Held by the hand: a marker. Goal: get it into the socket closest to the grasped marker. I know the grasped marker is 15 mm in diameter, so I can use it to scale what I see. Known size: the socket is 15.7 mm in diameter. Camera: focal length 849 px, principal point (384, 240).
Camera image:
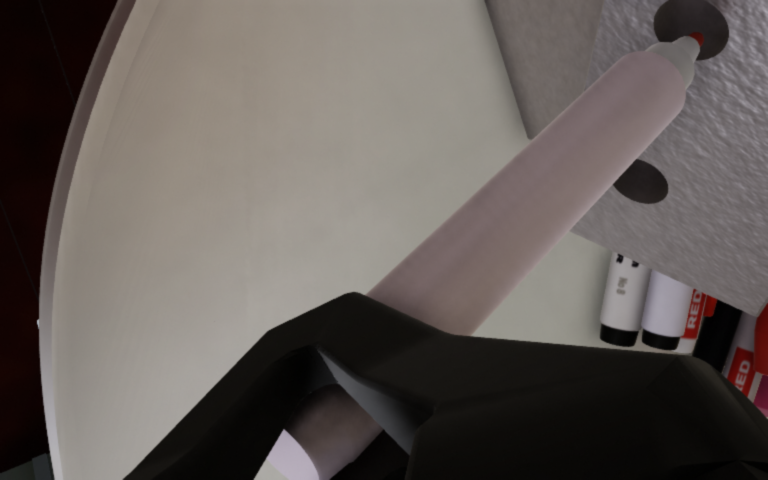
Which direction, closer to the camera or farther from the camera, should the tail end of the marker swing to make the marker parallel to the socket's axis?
farther
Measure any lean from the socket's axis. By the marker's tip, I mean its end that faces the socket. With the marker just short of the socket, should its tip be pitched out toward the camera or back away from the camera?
Out toward the camera
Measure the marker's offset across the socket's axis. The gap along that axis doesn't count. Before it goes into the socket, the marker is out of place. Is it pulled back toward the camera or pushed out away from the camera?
Pulled back
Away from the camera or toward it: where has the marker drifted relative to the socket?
Toward it
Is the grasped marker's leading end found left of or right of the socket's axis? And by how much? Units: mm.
2.3 mm right
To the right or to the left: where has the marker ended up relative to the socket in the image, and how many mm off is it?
To the right, 2.3 mm
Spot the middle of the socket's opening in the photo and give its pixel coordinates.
(690, 29)
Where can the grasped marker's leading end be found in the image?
(700, 35)
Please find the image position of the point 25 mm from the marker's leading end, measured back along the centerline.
(644, 91)
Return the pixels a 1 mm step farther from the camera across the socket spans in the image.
4.0
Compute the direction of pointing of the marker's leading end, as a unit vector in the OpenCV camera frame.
[0.63, -0.55, 0.55]
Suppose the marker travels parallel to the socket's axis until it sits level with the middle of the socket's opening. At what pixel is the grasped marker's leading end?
(705, 26)
